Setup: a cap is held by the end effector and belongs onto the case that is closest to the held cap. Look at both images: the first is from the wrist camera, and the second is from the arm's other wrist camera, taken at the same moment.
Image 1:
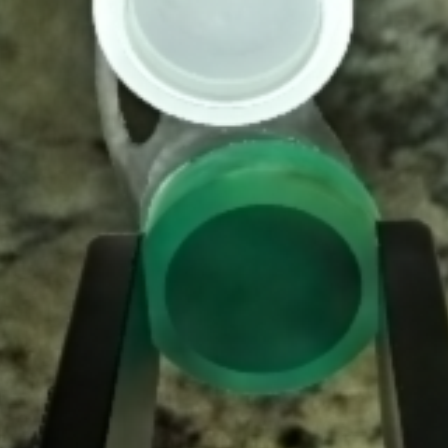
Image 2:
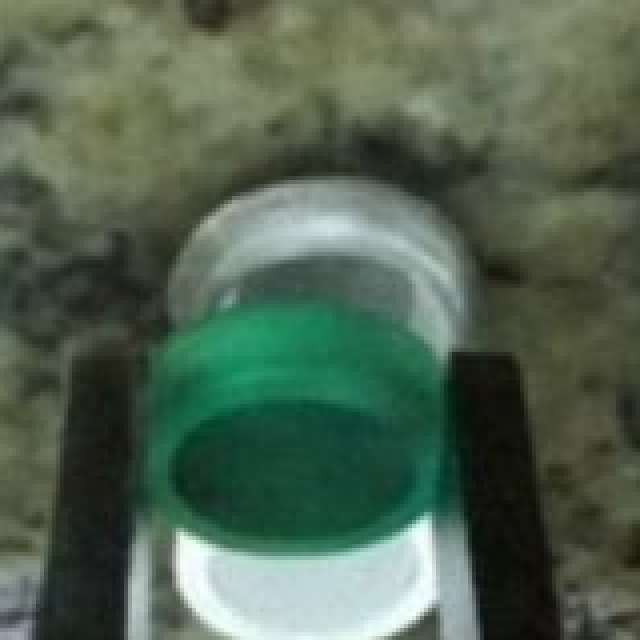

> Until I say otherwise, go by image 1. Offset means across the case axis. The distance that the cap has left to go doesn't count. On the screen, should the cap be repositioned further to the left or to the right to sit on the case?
It should be repositioned further to the left.
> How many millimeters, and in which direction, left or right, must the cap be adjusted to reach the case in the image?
3 mm, left
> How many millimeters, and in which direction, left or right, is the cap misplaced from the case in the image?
3 mm, right
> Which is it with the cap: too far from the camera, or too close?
Too close to the camera, 2 mm.
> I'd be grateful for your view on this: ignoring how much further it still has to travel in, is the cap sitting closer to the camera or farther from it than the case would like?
closer
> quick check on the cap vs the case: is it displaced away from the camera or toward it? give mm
toward the camera, 2 mm
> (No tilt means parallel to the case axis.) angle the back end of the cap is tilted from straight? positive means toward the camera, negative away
+6.7°
